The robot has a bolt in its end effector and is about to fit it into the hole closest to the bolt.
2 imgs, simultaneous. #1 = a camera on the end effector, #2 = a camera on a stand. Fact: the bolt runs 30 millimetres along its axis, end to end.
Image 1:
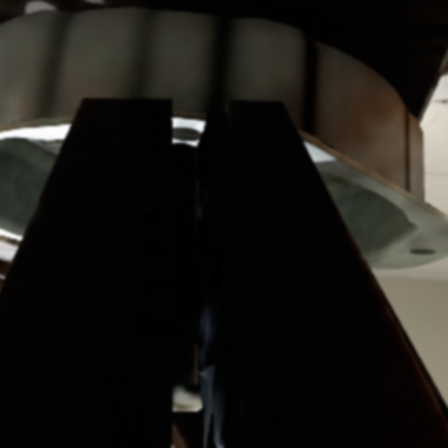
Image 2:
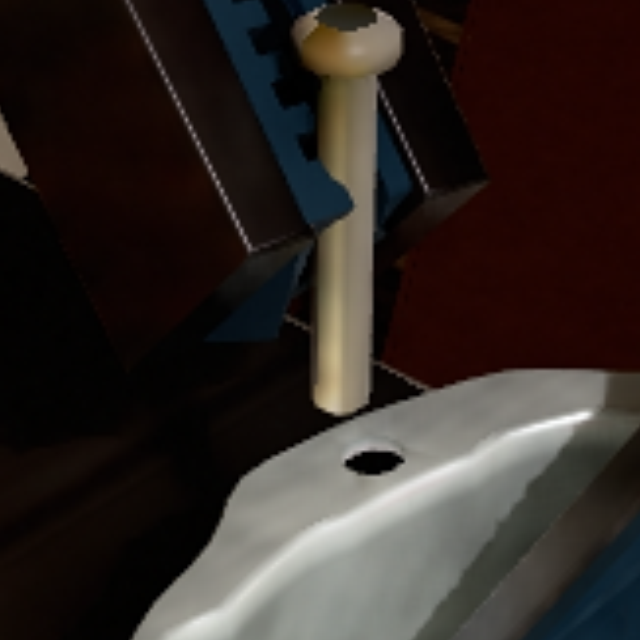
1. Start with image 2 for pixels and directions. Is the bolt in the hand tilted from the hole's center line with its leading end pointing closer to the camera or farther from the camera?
Closer
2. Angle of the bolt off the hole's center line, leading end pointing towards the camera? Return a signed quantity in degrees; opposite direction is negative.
3
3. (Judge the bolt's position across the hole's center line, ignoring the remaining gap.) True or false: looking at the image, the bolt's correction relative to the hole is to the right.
True
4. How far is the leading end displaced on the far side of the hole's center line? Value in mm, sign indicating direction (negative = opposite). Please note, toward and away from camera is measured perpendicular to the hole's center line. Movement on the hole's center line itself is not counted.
2.6
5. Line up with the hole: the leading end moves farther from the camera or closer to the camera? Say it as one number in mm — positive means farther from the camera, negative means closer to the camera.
-2.6
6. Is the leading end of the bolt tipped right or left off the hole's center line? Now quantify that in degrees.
4° left
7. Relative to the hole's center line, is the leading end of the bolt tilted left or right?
Left
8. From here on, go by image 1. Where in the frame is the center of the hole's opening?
[184, 134]
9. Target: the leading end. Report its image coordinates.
[180, 146]
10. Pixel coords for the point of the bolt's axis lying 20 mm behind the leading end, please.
[178, 316]
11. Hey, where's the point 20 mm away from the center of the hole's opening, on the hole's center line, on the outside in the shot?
[167, 294]
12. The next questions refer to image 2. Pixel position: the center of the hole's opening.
[373, 455]
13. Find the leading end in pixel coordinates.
[340, 403]
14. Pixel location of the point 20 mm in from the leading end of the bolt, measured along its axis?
[344, 154]
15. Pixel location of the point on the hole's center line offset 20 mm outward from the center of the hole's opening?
[357, 217]
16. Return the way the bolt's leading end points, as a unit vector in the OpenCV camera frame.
[-0.01, 0.81, 0.59]
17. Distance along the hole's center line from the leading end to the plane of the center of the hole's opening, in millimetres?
2.9 mm
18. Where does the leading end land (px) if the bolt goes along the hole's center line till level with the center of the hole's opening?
[342, 436]
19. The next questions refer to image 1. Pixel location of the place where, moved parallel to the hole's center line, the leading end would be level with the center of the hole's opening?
[182, 123]
